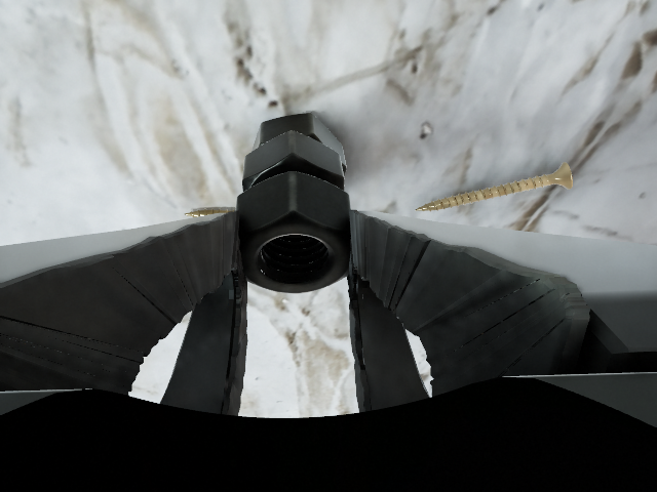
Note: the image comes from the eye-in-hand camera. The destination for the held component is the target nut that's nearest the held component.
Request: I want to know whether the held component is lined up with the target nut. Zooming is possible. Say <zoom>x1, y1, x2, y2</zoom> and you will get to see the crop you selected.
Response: <zoom>190, 80, 430, 320</zoom>
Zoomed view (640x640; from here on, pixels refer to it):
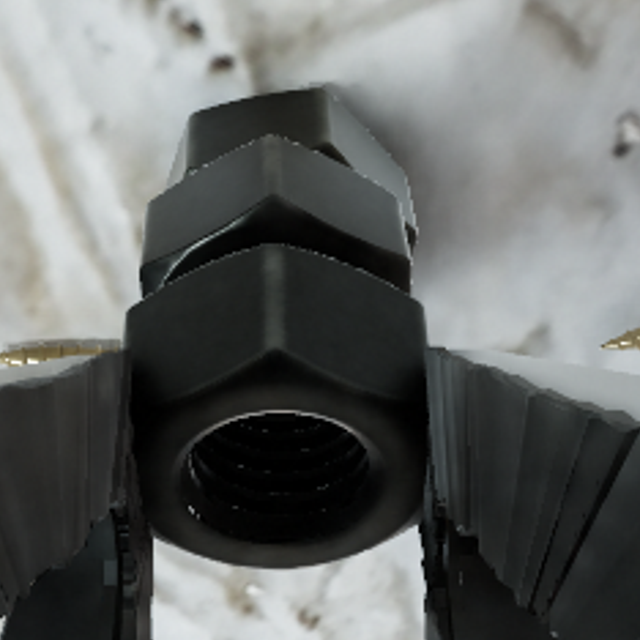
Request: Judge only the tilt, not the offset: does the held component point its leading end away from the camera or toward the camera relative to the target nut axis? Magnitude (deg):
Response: toward, 10°
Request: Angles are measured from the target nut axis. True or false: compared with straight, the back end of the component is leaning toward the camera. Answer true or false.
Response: false
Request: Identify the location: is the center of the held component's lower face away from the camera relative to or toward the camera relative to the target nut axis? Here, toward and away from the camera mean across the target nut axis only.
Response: toward
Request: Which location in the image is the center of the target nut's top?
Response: [279, 337]
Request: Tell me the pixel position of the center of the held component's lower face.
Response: [277, 356]
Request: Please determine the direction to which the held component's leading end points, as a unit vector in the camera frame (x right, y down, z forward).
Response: [-0.06, -0.76, 0.64]
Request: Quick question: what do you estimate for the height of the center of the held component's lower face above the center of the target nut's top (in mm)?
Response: 6 mm
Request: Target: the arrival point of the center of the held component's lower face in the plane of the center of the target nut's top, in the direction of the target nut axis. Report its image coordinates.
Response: [275, 307]
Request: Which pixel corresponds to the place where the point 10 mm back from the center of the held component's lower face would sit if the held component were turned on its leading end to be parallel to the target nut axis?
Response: [281, 443]
